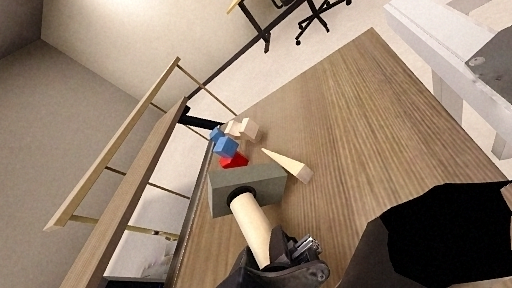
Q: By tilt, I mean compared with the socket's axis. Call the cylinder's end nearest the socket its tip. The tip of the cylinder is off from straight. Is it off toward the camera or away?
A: toward
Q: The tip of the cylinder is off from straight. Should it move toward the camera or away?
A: away
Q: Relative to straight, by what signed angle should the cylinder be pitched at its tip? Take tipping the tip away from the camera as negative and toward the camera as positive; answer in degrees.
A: -14.6°
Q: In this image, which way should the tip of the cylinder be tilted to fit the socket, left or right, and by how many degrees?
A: Right, 5.1 degrees
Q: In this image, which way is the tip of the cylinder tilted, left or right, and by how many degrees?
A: Left, 5.1 degrees
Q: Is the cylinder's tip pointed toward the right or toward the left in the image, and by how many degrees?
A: Toward the left, 5.1°
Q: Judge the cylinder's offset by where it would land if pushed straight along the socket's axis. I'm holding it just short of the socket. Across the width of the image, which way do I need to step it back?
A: To the right.
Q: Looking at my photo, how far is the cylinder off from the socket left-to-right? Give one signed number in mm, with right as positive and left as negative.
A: -2 mm
